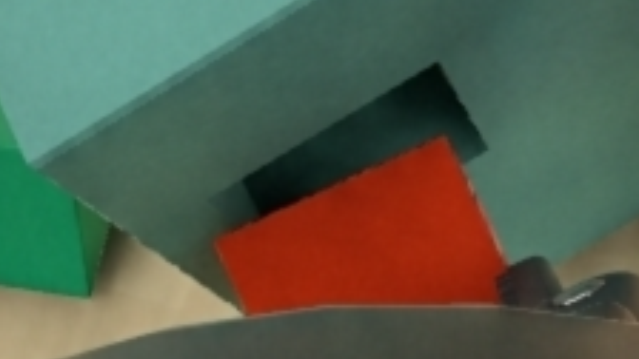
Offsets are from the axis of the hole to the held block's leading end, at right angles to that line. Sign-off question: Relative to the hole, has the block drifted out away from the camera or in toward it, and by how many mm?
Out away from the camera, 4 mm

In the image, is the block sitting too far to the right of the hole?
No

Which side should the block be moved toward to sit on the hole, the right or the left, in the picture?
right

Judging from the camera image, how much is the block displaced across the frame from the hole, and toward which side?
3 mm toward the left

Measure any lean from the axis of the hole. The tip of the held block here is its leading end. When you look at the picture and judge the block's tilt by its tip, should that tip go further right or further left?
The tip should go further left.
